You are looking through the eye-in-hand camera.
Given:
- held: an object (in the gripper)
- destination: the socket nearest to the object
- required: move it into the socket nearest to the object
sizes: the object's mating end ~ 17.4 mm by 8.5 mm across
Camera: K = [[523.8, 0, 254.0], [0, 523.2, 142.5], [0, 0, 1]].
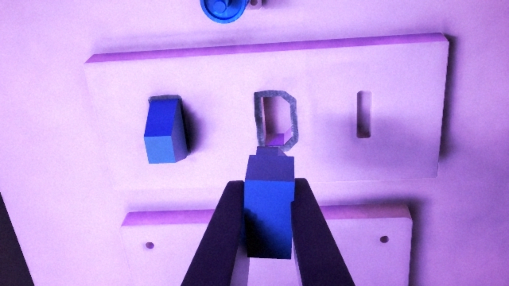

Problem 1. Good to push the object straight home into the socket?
Not yet. Swing the object's back end 7° further from the camera, pivoting on its leading end. Twist it 5° anticlockwise, as seen from its back end. Then push it straight in.
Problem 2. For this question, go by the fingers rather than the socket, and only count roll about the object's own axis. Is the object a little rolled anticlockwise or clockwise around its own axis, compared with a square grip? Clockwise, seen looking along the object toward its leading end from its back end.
clockwise
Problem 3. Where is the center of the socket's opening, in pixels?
(276, 121)
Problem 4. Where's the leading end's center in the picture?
(271, 175)
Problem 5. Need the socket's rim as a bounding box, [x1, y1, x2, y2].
[260, 96, 291, 146]
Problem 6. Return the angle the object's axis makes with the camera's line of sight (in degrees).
25
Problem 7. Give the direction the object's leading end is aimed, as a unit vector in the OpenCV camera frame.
[0.06, -0.36, 0.93]
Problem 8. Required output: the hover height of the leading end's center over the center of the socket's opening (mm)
34
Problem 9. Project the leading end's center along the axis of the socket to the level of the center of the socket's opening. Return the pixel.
(275, 122)
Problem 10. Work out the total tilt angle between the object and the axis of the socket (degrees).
7
